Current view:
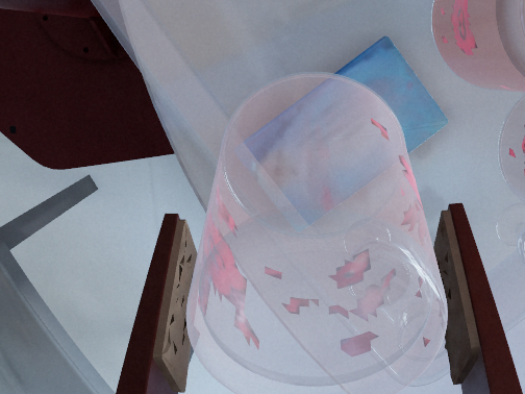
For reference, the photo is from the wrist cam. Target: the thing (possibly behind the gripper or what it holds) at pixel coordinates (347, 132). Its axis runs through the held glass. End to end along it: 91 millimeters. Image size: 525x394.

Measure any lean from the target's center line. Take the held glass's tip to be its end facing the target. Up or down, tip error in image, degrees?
Up 14.6°

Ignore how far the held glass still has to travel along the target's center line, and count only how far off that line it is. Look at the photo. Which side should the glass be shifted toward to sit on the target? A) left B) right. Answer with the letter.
B
